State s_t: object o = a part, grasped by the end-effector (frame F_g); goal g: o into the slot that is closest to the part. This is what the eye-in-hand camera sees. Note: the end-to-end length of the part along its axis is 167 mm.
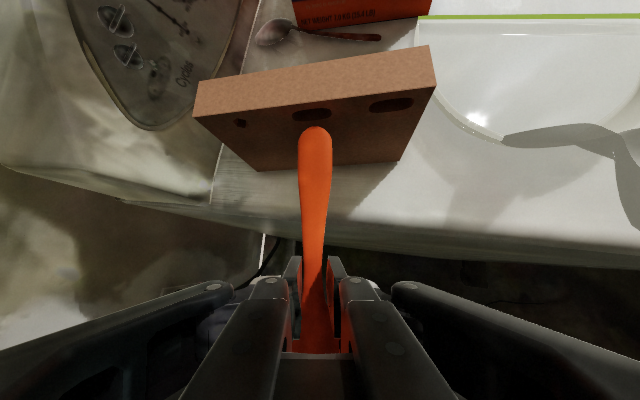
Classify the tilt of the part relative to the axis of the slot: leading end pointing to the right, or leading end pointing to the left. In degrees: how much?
0°
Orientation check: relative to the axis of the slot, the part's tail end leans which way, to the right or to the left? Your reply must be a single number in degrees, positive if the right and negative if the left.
0
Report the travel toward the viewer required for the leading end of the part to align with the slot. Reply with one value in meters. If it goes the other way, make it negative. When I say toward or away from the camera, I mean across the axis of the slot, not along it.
0.004
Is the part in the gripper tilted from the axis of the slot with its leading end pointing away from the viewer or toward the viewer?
toward
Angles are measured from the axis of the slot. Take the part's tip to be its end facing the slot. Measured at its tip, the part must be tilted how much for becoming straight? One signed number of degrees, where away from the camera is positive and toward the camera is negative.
+7°
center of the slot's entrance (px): (311, 115)
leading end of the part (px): (314, 128)
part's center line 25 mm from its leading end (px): (314, 164)
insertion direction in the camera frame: [0.00, -0.96, 0.27]
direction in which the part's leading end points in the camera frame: [-0.01, -0.99, 0.16]
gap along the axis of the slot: 0.007 m
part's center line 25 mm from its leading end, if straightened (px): (314, 162)
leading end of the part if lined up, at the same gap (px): (311, 124)
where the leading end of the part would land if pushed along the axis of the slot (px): (314, 119)
